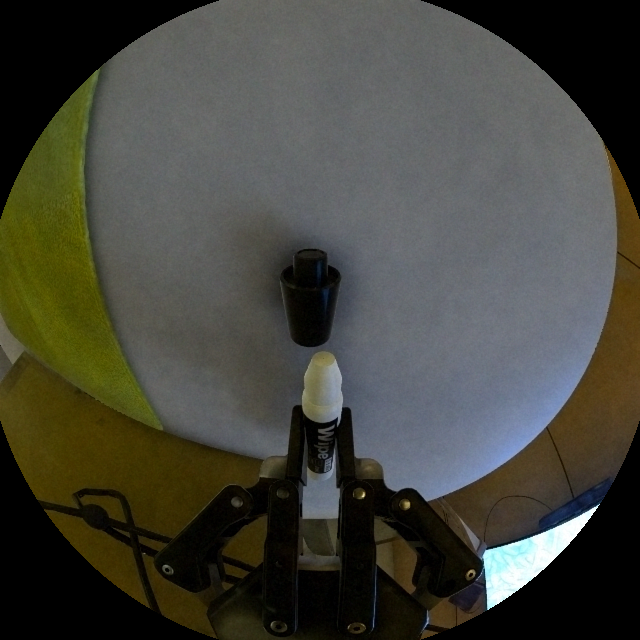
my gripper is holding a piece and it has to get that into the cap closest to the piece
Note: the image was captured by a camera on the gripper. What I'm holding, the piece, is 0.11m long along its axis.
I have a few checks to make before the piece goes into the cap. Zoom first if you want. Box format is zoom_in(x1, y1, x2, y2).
zoom_in(260, 260, 430, 430)
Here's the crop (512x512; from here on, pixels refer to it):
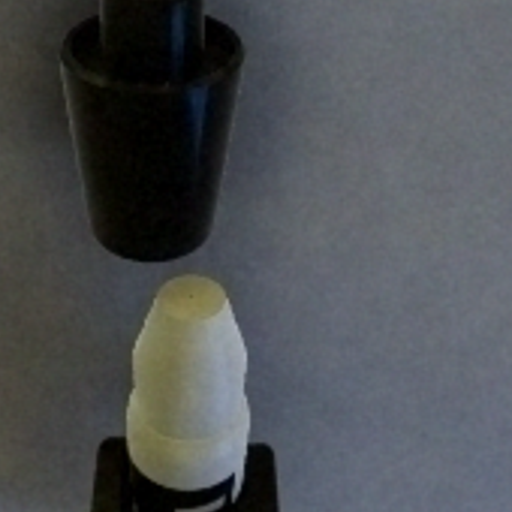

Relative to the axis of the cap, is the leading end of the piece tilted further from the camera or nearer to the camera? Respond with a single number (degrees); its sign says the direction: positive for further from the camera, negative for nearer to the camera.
5

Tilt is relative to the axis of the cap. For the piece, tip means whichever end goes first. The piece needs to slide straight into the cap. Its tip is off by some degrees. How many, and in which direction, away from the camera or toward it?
5 degrees, away from the camera.

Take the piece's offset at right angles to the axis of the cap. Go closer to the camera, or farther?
Farther.

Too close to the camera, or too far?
Too close.

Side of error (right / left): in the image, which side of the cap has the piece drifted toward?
Right

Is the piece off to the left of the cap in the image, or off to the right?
It's off to the right.
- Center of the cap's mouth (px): [151, 218]
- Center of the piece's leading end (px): [191, 297]
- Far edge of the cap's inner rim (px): [153, 180]
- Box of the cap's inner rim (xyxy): [90, 180, 211, 260]
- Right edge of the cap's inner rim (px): [212, 219]
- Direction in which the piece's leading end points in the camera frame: [0.01, -0.84, -0.54]
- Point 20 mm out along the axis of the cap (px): [151, 325]
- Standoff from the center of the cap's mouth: 5.0 mm
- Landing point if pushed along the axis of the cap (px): [193, 266]
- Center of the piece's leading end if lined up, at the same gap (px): [151, 248]
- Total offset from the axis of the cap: 9.6 mm
